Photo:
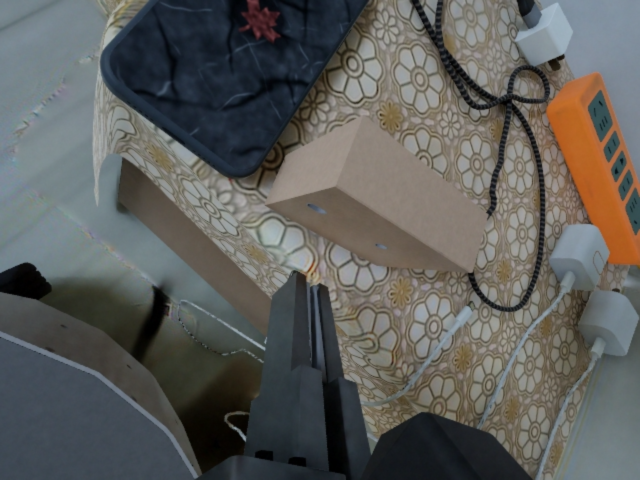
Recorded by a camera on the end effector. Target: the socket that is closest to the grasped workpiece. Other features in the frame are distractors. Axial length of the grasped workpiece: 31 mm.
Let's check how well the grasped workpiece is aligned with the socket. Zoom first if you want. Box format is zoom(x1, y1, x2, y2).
zoom(260, 170, 380, 290)
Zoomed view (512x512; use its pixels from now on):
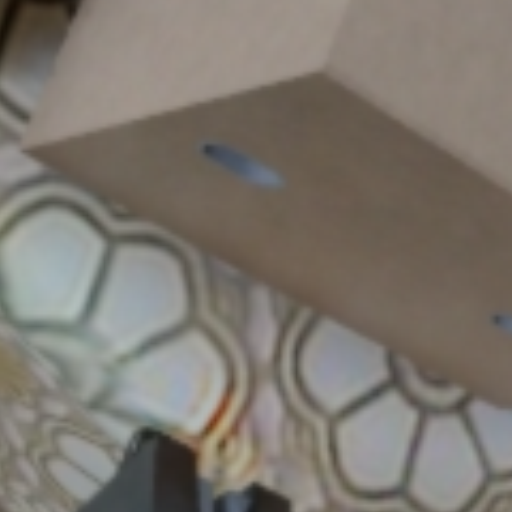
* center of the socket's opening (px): [241, 165]
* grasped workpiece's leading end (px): [168, 435]
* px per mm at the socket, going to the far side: 3.0
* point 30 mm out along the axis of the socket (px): [129, 441]
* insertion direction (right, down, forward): [0.35, -0.91, 0.23]
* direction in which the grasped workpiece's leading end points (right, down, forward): [0.37, -0.90, 0.23]

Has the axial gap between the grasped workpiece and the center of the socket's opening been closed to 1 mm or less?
no
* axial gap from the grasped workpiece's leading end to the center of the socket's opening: 28.3 mm
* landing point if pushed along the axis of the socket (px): [272, 171]

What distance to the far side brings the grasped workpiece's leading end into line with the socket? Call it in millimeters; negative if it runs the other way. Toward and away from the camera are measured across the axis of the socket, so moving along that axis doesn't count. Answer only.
+1.8

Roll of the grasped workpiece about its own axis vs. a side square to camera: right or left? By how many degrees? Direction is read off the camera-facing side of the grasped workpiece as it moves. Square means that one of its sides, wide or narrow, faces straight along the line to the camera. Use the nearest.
right, 27°

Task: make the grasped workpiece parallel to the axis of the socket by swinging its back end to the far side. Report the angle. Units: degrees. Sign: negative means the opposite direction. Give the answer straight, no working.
0
